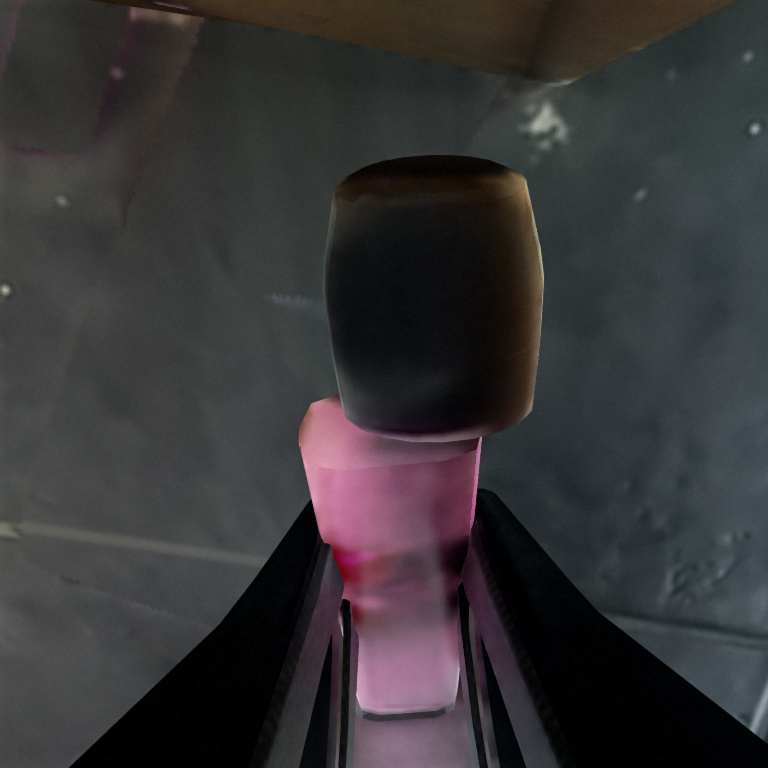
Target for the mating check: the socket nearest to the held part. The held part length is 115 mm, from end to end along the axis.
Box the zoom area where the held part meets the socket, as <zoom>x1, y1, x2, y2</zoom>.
<zoom>210, 428, 550, 768</zoom>
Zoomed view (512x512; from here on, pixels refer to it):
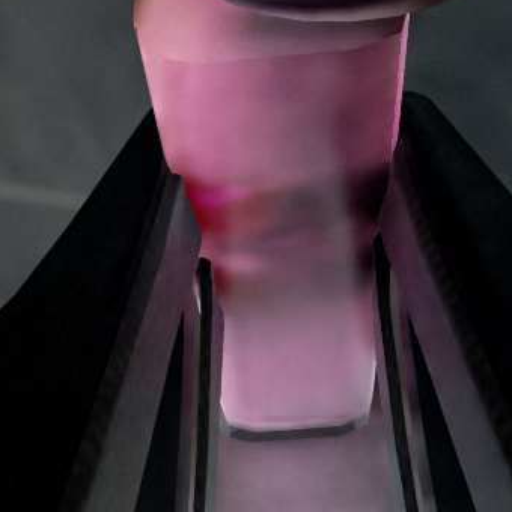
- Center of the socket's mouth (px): (291, 390)
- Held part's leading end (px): (296, 387)
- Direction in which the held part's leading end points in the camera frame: [0.05, 0.67, 0.74]
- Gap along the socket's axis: 1 mm
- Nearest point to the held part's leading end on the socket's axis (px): (291, 387)
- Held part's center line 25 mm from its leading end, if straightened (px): (293, 300)
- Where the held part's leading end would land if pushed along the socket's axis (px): (296, 390)
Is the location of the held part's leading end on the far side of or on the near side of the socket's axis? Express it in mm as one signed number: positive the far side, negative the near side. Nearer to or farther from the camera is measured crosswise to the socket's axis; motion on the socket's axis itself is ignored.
0
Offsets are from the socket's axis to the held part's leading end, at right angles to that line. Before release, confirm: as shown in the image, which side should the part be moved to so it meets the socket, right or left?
Left
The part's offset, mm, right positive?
1 mm
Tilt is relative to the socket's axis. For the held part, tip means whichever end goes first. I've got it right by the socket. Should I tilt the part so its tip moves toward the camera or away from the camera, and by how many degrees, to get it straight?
Tip toward the camera, 4°
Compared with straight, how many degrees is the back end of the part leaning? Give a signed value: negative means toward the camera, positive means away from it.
-4°
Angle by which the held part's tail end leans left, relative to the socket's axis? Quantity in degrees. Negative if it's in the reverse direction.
1
